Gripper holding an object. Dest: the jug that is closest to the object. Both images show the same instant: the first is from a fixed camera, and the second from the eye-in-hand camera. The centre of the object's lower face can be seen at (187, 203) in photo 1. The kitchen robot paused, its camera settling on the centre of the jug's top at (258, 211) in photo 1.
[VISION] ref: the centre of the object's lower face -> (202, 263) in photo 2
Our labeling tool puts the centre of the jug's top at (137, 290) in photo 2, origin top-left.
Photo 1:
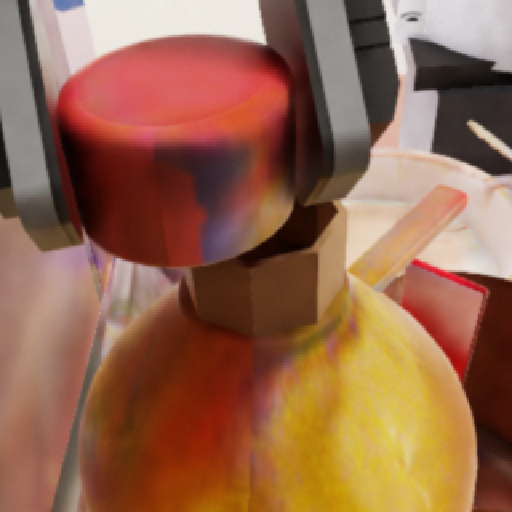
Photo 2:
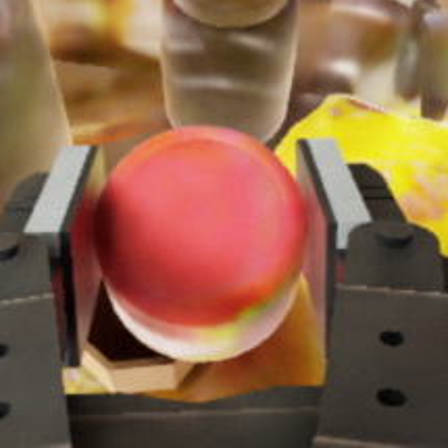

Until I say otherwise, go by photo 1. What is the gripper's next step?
Shift the object 12.0 mm right and 4.1 mm to the far side. Then push it straight on.
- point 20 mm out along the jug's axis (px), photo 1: (252, 106)
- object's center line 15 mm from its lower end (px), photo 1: (176, 122)
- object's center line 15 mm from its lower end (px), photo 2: (201, 230)
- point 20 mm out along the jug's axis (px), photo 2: (129, 248)
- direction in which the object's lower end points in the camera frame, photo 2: [0.00, 0.59, 0.80]
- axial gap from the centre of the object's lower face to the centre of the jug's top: 6.2 mm
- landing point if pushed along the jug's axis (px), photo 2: (202, 276)
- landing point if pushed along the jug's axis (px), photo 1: (191, 233)

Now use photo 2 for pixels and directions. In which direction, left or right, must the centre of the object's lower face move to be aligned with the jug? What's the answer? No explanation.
left

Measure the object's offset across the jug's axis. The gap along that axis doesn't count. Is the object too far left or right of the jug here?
right

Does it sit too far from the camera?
Yes.

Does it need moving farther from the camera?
No.
